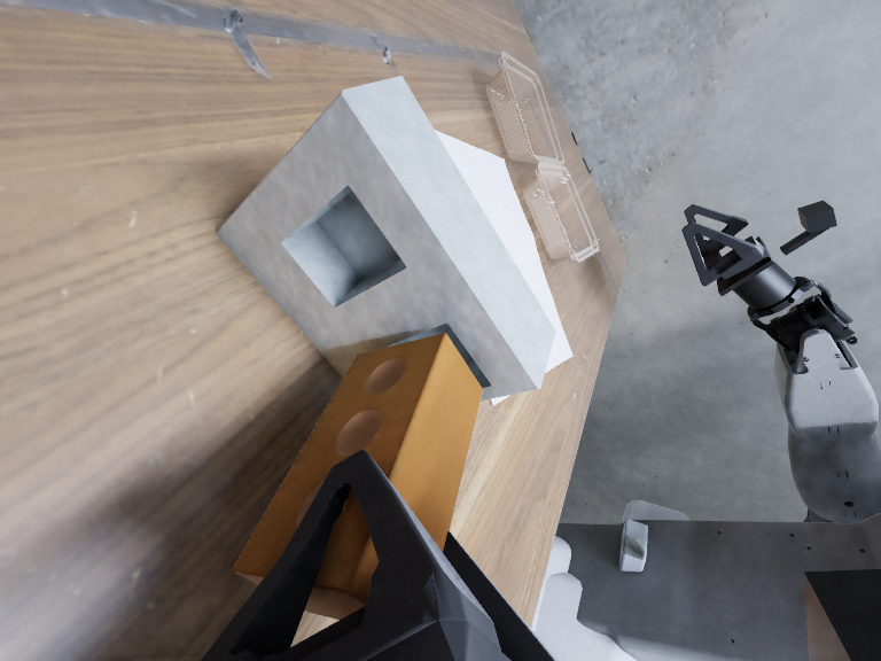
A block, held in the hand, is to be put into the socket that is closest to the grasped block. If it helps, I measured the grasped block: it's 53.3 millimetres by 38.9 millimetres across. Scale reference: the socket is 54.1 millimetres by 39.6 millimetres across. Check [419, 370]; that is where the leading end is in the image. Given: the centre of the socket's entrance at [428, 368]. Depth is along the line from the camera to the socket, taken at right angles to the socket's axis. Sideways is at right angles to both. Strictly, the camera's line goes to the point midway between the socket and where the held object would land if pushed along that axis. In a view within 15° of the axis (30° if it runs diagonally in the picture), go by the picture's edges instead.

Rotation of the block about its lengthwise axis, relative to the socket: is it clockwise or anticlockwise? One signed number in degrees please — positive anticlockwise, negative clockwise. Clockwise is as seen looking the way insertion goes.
-8.4

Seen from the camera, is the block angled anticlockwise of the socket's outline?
No

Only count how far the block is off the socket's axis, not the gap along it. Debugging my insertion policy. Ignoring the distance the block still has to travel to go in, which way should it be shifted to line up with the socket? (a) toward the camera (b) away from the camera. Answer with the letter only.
b

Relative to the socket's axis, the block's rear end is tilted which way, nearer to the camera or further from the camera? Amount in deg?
1.4 deg further

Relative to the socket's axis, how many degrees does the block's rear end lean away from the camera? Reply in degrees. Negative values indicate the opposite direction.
1.4
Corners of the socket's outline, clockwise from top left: [371, 352], [447, 322], [492, 385], [414, 404]
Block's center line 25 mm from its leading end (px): [402, 412]
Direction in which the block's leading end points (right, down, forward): [0.26, -0.67, 0.70]
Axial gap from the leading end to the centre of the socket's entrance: 6.8 mm
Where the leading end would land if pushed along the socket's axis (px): [425, 361]
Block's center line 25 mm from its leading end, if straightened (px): [396, 407]
